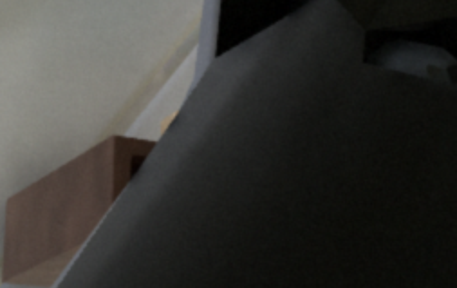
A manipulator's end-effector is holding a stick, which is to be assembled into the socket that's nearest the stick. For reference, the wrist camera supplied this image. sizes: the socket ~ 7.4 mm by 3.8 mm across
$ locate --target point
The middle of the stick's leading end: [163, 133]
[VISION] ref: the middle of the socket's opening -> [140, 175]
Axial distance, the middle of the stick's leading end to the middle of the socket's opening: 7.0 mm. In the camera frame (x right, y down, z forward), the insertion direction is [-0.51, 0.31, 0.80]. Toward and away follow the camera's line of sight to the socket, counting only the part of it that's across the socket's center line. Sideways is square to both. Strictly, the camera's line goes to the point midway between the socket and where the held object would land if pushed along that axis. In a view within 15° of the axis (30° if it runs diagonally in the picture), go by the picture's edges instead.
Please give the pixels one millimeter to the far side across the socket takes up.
4.8
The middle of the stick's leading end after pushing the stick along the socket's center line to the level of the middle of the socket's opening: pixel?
[146, 142]
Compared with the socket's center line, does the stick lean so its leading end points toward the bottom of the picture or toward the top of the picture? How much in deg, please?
Hard to tell from this view: somewhere between 23° up and 10° down. I'd look again from closer, or from another side.
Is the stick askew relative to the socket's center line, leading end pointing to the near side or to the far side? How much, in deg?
Hard to tell from this view: probably between 20° to the near side and 14° to the far side. A closer look or another angle would help.
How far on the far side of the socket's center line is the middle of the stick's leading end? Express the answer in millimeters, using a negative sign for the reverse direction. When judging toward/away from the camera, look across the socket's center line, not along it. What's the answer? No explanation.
4.6
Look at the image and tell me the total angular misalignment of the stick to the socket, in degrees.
8°
